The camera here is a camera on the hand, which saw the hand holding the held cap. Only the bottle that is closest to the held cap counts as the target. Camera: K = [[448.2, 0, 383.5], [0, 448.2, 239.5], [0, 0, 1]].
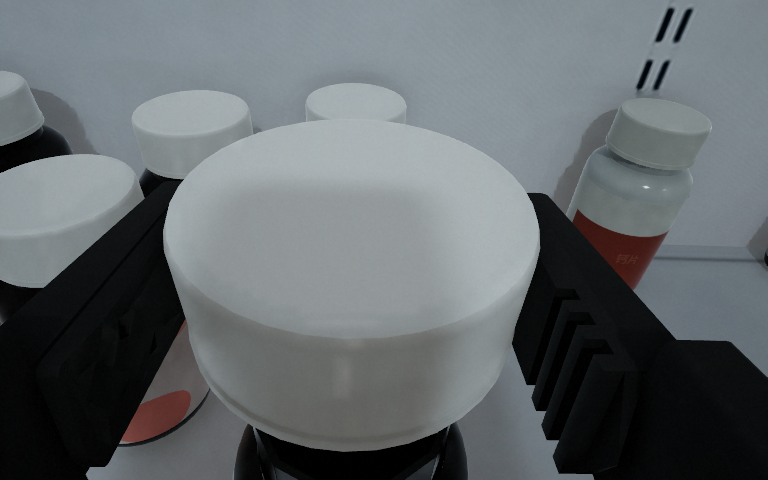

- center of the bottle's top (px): x=353, y=389
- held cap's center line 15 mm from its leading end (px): x=356, y=220

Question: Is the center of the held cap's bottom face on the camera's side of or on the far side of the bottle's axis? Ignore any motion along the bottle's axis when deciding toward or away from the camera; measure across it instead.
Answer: camera's side
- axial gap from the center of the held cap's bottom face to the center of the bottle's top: 32.7 mm
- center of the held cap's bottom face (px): x=355, y=297
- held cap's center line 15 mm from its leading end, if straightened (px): x=356, y=219

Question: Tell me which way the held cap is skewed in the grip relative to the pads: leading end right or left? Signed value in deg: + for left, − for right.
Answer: +0.3
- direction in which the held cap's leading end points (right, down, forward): [-0.05, 0.77, 0.64]
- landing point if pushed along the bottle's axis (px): x=353, y=409
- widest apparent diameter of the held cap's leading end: 320 px
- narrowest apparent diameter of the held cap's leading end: 242 px
